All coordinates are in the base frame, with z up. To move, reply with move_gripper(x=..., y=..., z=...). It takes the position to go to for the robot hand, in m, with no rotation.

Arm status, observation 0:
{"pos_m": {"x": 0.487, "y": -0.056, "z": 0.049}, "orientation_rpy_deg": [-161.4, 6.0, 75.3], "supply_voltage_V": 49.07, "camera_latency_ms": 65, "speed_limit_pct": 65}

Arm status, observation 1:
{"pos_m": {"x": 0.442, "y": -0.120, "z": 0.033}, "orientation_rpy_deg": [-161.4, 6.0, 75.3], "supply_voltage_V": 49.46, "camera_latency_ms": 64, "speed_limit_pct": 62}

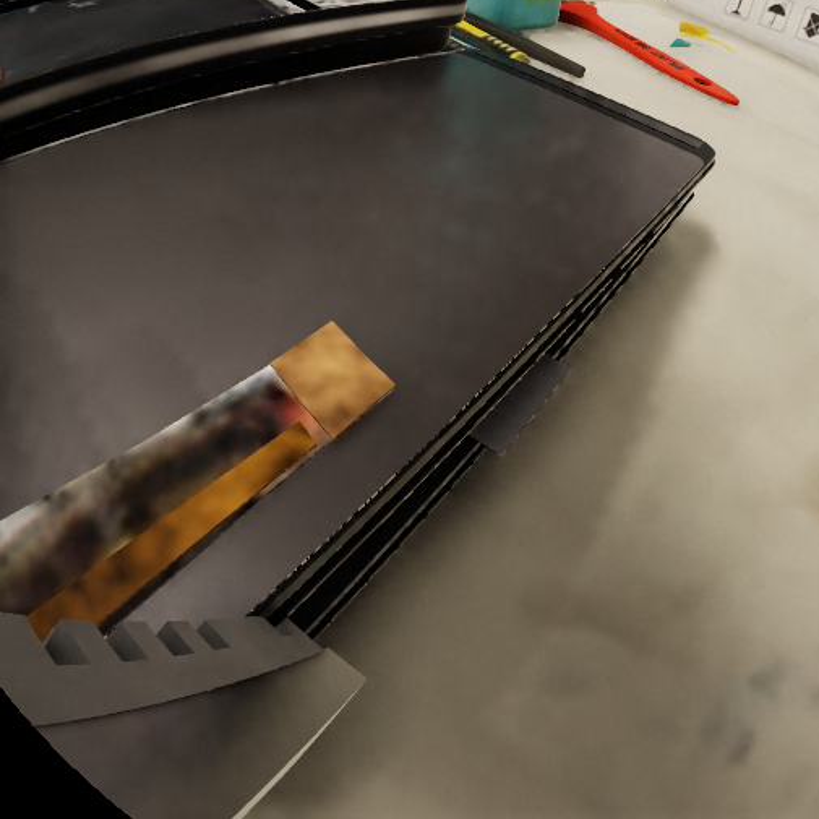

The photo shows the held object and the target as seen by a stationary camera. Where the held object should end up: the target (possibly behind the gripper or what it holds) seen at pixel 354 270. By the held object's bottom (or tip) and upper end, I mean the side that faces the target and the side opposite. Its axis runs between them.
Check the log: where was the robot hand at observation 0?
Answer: {"x": 0.487, "y": -0.056, "z": 0.049}
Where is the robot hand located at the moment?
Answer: {"x": 0.442, "y": -0.120, "z": 0.033}
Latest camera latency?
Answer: 64 ms
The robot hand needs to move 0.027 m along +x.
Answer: move_gripper(x=0.469, y=-0.120, z=0.033)
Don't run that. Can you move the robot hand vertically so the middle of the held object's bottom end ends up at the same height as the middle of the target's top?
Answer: move_gripper(x=0.442, y=-0.120, z=0.022)
